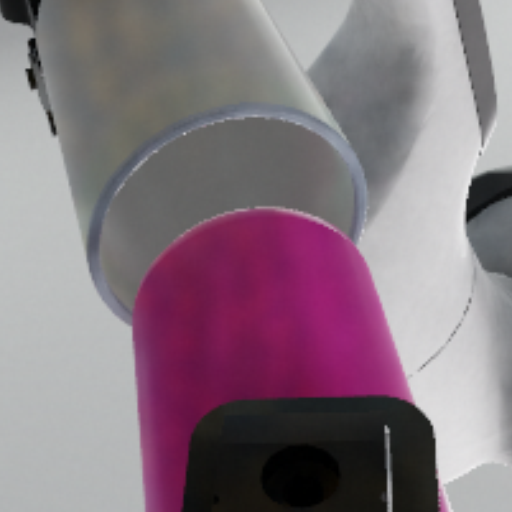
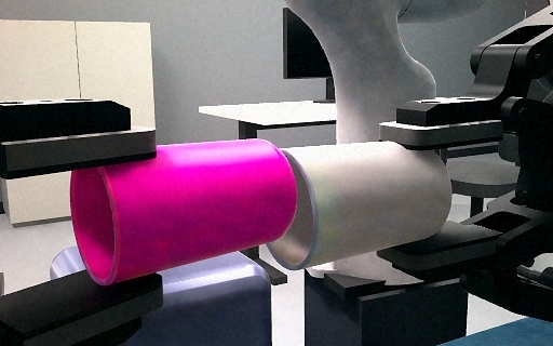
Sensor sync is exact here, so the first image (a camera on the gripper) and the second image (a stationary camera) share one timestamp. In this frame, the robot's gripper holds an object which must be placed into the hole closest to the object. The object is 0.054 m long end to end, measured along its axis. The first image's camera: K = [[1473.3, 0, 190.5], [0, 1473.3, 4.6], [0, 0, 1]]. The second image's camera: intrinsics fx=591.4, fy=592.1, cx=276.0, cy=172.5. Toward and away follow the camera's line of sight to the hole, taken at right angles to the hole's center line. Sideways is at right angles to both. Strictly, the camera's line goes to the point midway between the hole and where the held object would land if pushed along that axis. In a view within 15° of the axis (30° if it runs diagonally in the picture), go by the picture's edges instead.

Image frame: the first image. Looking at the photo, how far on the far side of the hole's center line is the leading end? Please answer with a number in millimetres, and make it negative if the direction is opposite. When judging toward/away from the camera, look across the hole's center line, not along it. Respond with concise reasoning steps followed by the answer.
The first image: leading end at (248, 287), hole at (231, 231)
The second image: leading end at (272, 188), hole at (282, 209)
Let g be the gap along the axis, d the offset away from the first image's camera, and s the offset to the right in the first image
s ≈ -1.0 mm
In the first image it looks 7.1 mm out along the axis: 0.66 g + 0.75 d = 7.1
In the second image it looks 2.1 mm out along the axis: 0.88 g - 0.04 d + 0.48 s = 2.1
Solving: g = 3.2 mm, d = 6.6 mm
Answer: 6.6
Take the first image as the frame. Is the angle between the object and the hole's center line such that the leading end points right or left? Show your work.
Leading end at (248, 287)
10 mm back along its center line: (264, 344)
If it were straight, that would be at (273, 341)
The difference has a component of 9.9 px left
At about 8.51 px/mm, that's 9.9 / 8.51 = 1.2 mm
Its back end leans asin(1.2 / 10) = 7° that way, so its leading end points right
Answer: right
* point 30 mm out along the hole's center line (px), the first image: (312, 402)
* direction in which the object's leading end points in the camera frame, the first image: [-0.15, -0.51, 0.85]
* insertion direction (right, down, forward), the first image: [-0.26, -0.47, 0.84]
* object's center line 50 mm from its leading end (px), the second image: (103, 216)
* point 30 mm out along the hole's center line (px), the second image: (186, 225)
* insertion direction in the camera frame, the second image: [0.87, -0.11, 0.48]
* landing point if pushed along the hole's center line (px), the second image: (281, 187)
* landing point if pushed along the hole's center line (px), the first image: (241, 271)
